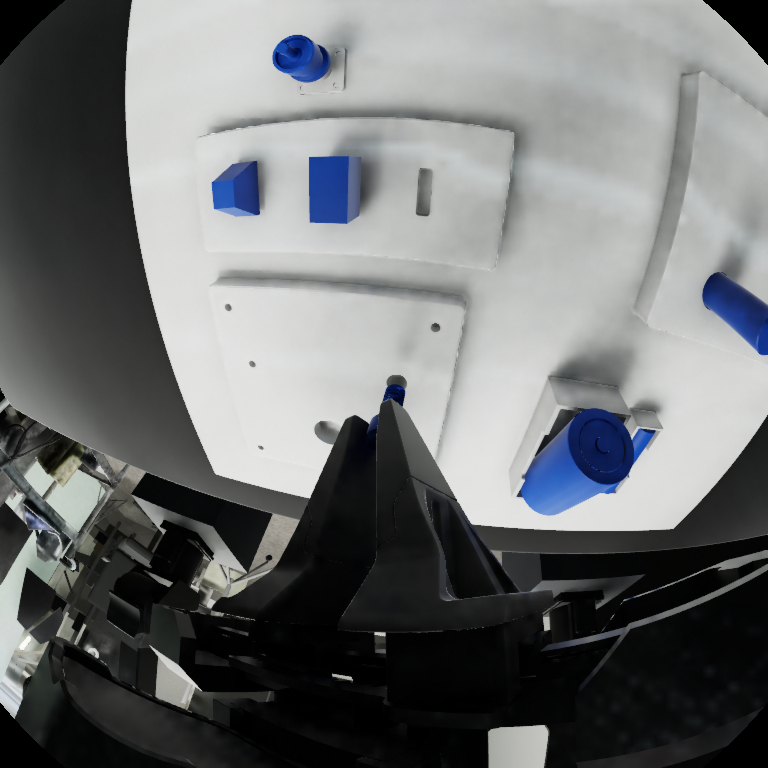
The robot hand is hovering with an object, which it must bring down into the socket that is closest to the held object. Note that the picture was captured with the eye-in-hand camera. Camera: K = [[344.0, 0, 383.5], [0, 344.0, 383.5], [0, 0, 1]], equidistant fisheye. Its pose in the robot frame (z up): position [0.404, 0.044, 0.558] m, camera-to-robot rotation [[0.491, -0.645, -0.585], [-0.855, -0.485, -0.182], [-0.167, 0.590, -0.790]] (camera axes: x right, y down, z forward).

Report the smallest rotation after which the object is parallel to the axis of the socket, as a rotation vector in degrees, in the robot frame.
[0, 0, 0]
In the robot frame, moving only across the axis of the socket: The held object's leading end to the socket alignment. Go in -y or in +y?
-y
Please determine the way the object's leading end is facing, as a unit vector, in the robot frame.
[0.00, 0.00, -1.00]
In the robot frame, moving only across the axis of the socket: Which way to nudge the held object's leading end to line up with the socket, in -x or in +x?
-x
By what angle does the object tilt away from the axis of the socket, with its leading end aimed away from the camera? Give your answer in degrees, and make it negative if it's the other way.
0
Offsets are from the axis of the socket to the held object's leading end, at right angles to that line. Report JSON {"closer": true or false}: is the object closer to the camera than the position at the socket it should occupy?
{"closer": true}
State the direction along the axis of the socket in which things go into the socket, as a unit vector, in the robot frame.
[0.00, 0.00, -1.00]
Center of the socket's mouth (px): (396, 383)
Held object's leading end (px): (395, 391)
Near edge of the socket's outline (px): (398, 375)
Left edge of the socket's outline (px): (386, 381)
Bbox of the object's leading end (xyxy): [385, 383, 405, 399]
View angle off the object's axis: 39°
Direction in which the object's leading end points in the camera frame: [0.17, -0.59, 0.79]
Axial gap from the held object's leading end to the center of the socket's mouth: 10.4 mm
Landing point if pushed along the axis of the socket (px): (399, 376)
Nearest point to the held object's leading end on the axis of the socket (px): (393, 398)
